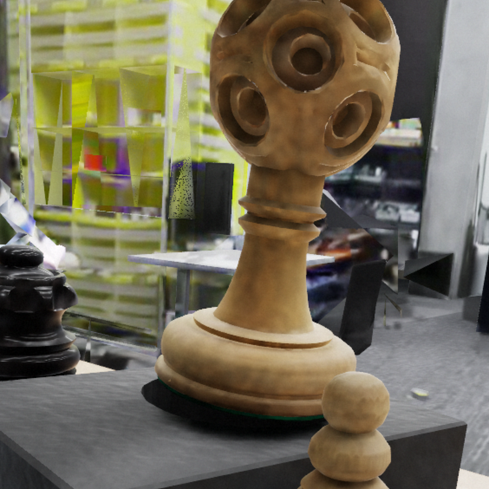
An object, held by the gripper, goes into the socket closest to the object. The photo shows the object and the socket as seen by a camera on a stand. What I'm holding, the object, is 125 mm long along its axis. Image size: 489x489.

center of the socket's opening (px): (243, 395)
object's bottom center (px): (252, 387)
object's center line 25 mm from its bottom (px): (274, 251)
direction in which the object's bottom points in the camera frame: [-0.15, 0.93, 0.33]
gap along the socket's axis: 4 mm
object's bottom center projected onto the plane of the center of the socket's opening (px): (250, 410)
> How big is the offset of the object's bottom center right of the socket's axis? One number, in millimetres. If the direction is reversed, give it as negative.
2
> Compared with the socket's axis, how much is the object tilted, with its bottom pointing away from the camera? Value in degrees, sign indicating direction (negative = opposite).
2
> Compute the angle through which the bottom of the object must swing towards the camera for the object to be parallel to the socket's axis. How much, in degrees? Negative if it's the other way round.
2
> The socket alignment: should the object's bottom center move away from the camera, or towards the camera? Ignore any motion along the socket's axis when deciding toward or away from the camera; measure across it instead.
away
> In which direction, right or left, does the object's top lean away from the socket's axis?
right
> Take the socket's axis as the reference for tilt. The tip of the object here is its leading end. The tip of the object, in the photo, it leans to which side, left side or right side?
left
